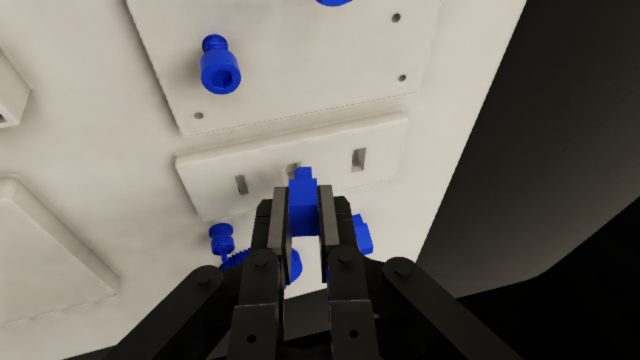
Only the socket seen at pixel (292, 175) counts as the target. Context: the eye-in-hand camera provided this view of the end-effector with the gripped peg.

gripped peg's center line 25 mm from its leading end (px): (304, 220)

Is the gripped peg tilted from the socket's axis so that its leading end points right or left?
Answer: right

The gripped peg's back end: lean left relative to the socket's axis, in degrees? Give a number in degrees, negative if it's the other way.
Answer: 12

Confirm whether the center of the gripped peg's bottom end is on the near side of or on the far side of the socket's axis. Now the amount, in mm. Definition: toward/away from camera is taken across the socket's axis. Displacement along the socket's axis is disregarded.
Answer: near side, 15.5 mm
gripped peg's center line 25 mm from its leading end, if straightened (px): (317, 222)
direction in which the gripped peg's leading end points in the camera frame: [-0.04, -0.70, 0.71]
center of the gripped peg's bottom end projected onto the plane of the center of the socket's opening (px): (295, 154)
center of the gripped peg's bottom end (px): (303, 179)

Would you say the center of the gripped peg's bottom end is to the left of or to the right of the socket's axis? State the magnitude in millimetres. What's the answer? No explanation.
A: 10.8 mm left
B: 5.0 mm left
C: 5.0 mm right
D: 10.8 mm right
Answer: C

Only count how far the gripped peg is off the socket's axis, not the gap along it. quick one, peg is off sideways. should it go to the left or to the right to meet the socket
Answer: to the left

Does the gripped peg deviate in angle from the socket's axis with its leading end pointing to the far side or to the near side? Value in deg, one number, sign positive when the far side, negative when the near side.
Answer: 8

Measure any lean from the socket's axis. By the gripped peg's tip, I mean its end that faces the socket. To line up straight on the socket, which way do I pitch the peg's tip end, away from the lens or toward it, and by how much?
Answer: Toward the lens, 8°
